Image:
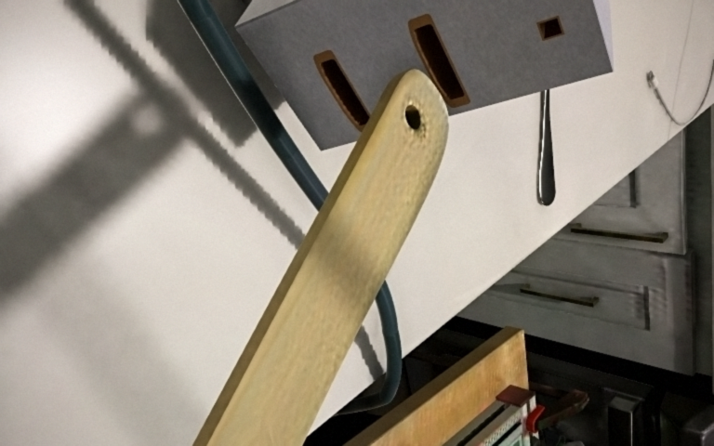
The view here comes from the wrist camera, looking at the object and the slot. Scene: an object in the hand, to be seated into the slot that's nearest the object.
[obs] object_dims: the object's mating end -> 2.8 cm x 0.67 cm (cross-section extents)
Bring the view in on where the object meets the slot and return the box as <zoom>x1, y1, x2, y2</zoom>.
<zoom>140, 0, 570, 430</zoom>
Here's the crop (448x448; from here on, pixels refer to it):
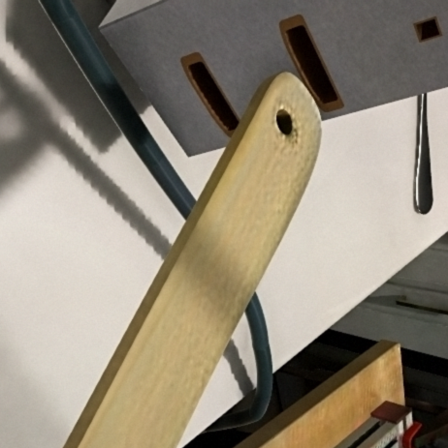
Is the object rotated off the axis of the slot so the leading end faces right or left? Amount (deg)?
8° right
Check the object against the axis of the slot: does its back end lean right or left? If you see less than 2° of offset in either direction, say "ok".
left
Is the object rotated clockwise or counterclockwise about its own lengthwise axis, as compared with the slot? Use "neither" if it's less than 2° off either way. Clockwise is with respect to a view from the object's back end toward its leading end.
counterclockwise
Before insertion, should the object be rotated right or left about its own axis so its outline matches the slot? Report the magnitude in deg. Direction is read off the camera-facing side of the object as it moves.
7° right
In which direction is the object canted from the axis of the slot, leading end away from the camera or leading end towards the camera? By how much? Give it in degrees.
5° towards
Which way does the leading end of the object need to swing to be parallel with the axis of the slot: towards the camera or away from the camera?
away
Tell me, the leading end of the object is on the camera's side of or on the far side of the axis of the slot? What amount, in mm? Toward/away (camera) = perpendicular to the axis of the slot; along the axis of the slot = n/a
0.4 mm to the far side
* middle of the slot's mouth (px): (310, 67)
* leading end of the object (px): (301, 93)
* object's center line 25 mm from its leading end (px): (274, 149)
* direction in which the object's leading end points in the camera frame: [0.37, -0.75, 0.55]
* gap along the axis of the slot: 13.6 mm
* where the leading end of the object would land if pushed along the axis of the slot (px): (308, 67)
